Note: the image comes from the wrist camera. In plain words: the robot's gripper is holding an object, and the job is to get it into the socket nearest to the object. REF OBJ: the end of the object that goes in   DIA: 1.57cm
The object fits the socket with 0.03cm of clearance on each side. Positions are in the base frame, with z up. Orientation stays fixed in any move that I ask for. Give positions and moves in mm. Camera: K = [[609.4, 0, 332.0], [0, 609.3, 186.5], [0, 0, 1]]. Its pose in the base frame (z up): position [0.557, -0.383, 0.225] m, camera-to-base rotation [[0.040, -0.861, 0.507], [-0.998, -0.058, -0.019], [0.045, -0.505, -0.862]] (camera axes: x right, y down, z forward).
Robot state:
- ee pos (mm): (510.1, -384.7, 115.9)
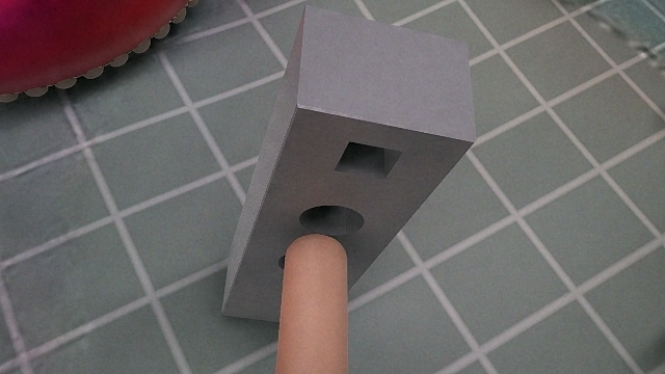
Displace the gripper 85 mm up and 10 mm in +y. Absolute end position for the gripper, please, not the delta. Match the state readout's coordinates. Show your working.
Now at (510.1, -384.7, 115.9)
Move by (0.0, 10.0, 85.0)
x: 510.1 + 0.0 = 510.1
y: -384.7 + 10.0 = -374.7
z: 115.9 + 85.0 = 200.9
Answer: (510.1, -374.7, 200.9)

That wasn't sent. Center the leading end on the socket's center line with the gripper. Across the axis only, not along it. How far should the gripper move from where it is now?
(0.0, -3.4, 8.0)
